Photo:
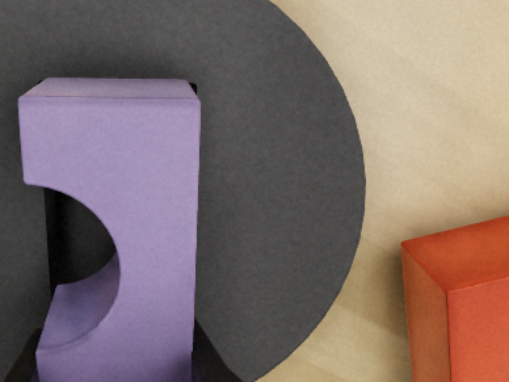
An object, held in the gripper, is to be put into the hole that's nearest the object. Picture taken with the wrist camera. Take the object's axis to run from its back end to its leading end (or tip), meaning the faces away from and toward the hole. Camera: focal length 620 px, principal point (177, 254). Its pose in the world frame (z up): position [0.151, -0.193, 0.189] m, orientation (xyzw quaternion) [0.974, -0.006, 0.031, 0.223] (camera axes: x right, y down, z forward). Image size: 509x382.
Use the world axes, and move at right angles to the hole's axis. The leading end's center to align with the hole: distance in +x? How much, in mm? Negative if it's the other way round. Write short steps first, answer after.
Move right ≈ 0.1 mm, along [1.00, -0.09, 0.00]
Move away from the camera ≈ 3.6 mm, along [-0.09, -1.00, 0.00]
x: 0.1 × 1.0 + 3.6 × -0.09 = -0.2 mm
Final answer: -0.2
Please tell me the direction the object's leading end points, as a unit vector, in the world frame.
[0.01, -0.08, -1.00]
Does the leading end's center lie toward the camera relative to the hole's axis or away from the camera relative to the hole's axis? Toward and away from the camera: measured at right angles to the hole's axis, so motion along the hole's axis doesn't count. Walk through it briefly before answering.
Leading end at (119, 219), hole at (119, 225)
Gap along the axis ≈ 4.5 mm
Pushed straight in, it lands at (119, 213)
Its miss has a component of 11.9 px toward the camera
Scale that way ≈ 3.29 px/mm
Offset = 11.9 / 3.29 = 3.6 mm
Final answer: toward
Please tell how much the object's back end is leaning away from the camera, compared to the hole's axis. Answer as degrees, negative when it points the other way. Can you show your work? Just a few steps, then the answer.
Leading end at (119, 219)
30 mm back along its center line: (114, 260)
If it were straight, that would be at (116, 269)
The difference has a component of 8.7 px toward the camera
At about 3.9 px/mm, that's 8.7 / 3.9 = 2.2 mm
Its back end leans asin(2.2 / 30) = 4° that way, so its leading end points away from the camera
Final answer: -4
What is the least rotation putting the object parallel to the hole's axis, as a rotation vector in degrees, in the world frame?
[4, 1, 0]
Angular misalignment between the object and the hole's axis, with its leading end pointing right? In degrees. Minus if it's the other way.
1
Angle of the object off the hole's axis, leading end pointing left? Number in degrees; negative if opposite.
-1
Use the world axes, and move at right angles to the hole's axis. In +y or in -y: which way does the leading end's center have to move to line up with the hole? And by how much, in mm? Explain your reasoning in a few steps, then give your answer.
Move right ≈ 0.1 mm, along [1.00, -0.09, 0.00]
Move away from the camera ≈ 3.6 mm, along [-0.09, -1.00, 0.00]
y: 0.1 × -0.09 + 3.6 × -1.0 = -3.6 mm
Final answer: 3.6 mm -y
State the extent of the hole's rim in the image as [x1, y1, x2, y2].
[36, 80, 197, 344]
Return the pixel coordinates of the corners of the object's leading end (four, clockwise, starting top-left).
(44, 77), (188, 79), (181, 339), (59, 340)
